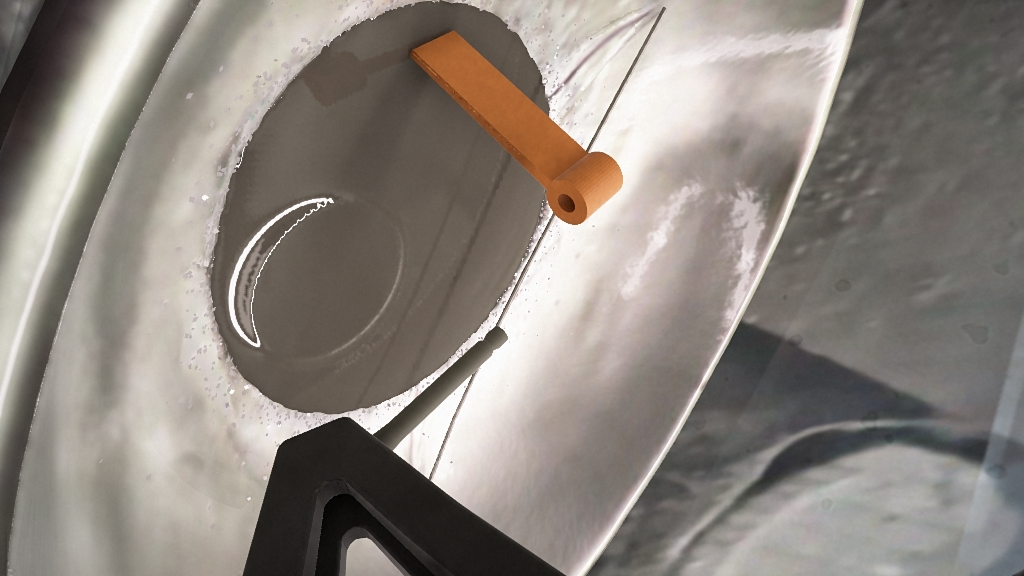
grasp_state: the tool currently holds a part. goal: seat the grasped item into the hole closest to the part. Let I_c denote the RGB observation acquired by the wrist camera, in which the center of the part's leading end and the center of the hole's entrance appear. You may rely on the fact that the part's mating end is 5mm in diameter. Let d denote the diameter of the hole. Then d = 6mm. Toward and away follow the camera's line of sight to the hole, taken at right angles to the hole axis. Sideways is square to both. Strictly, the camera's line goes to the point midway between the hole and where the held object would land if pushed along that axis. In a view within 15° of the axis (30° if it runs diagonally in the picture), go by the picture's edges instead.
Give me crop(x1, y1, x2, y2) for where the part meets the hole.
crop(340, 110, 690, 460)
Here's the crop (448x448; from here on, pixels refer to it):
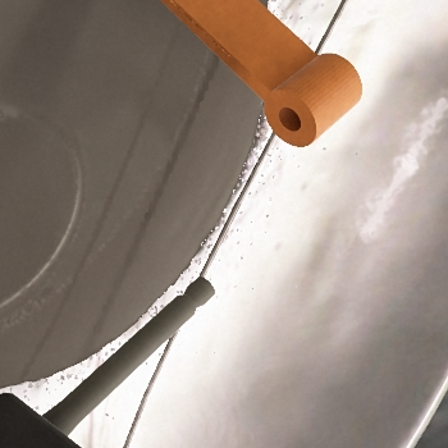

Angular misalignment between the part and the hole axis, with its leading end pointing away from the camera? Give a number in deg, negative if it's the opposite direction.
1

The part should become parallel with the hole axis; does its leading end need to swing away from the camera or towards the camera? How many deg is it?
Towards, 1°
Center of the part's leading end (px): (206, 286)
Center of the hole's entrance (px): (289, 119)
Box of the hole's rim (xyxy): [278, 107, 300, 131]
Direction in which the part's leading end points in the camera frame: [0.64, -0.56, 0.52]
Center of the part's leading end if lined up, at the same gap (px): (164, 222)
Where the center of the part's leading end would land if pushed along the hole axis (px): (322, 178)
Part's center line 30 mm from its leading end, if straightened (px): (94, 390)
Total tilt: 1°
